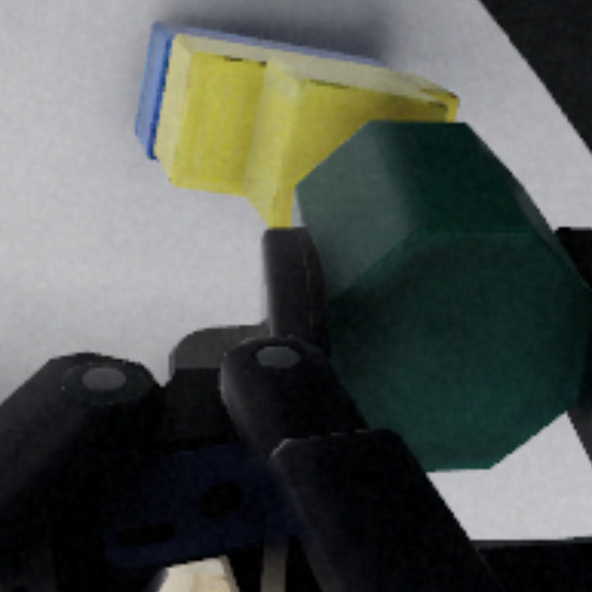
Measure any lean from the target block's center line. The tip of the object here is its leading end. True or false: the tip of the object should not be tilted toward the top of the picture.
True
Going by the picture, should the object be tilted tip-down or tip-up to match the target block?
tip-down
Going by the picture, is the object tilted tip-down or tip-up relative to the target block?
tip-up
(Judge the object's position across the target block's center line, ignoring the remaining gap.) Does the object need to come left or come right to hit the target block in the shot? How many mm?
Right, 2.5 mm
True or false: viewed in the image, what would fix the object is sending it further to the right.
True
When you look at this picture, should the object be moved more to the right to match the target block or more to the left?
right
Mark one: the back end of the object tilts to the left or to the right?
left
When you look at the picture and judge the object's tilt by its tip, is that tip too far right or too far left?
The tip is too far right.
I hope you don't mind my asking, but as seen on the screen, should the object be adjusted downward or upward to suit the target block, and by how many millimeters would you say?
Upward, 1.5 mm
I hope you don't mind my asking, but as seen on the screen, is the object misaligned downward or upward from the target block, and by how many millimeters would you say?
Downward, 1.5 mm
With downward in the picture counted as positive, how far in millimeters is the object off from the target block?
+1.5 mm
